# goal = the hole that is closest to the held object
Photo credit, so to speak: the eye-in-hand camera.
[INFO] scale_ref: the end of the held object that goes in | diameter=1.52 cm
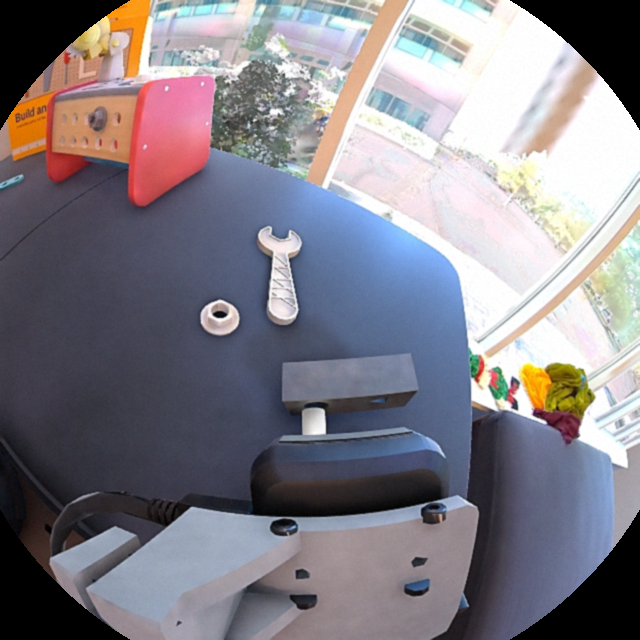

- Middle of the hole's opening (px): (316, 405)
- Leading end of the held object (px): (313, 410)
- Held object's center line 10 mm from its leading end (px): (313, 424)
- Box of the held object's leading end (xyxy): [302, 407, 324, 413]
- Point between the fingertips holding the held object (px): (316, 487)
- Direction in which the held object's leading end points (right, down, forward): [-0.04, -0.82, 0.58]
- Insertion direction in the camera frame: [-0.05, -0.81, 0.58]
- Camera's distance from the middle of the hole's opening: 17.1 cm
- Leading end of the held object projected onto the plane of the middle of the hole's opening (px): (313, 407)
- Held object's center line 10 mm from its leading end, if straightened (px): (313, 424)

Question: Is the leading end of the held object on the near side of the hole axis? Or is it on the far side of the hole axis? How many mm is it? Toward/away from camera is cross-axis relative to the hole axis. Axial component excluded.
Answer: Hard to tell from this view: somewhere between 2.0 mm to the near side and 8.0 mm to the far side. I'd look again from closer, or from another side.

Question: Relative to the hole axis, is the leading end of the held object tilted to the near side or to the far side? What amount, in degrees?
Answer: 0°
